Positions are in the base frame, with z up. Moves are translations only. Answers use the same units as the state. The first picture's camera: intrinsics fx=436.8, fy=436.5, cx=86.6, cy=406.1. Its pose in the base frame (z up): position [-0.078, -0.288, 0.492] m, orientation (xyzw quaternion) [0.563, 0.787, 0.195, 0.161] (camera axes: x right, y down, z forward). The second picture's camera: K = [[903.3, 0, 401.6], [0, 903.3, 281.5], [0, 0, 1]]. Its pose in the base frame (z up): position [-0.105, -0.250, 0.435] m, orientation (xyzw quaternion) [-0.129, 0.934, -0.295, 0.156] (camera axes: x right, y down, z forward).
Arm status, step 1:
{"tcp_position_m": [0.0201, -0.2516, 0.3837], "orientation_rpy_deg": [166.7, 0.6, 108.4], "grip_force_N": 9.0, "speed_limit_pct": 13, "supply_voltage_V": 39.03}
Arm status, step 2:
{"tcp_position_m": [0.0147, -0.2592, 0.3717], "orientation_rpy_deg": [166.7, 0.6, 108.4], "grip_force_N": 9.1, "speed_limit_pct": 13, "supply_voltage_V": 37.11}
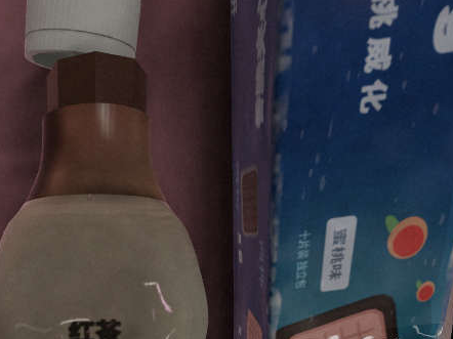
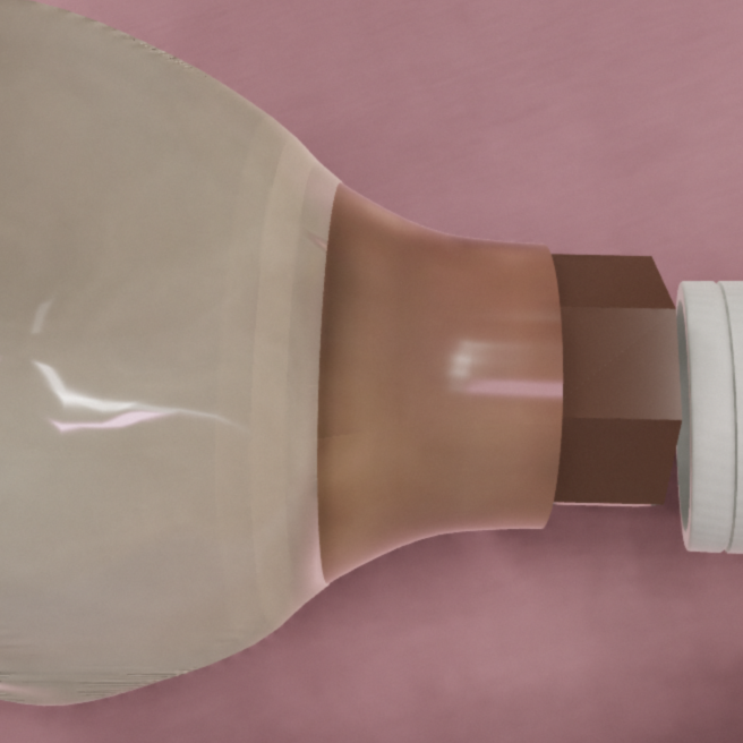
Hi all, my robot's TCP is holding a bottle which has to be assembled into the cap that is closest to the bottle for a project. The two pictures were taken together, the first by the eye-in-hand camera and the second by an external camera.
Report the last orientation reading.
[166.7, 0.6, 108.4]
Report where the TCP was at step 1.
[0.0201, -0.2516, 0.3837]
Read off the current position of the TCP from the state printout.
[0.0147, -0.2592, 0.3717]
